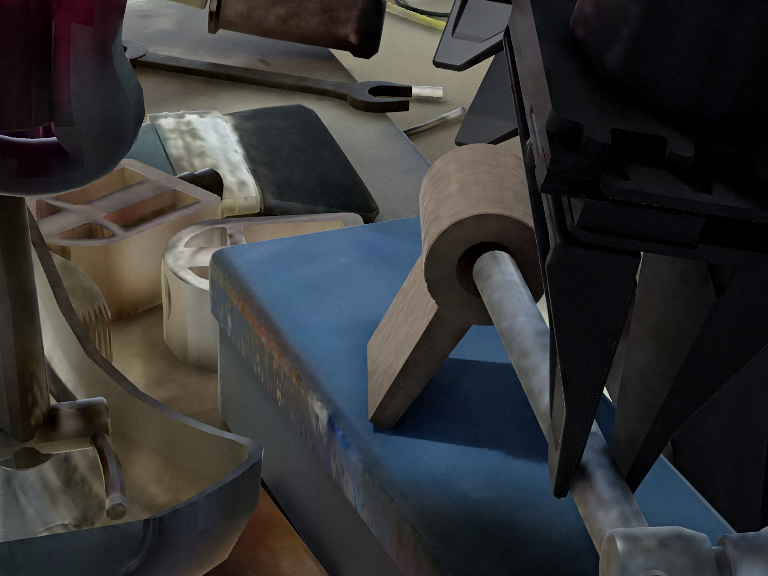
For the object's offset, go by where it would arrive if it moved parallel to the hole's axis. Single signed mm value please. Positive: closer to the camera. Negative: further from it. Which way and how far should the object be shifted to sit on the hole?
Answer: -1.9
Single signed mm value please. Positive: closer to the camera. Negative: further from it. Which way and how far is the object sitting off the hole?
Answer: 1.9
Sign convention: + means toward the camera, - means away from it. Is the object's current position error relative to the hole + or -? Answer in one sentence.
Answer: The error is +.
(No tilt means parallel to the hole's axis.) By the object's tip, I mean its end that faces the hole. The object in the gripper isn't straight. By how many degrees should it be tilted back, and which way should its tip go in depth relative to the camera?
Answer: 5°, tip toward the camera
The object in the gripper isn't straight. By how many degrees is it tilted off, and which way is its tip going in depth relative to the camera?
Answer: 5°, tip away from the camera
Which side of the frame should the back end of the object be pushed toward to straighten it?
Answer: Left
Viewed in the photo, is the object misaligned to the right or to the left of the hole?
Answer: Right
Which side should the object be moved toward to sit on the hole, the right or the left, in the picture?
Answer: left
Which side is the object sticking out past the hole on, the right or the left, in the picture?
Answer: right
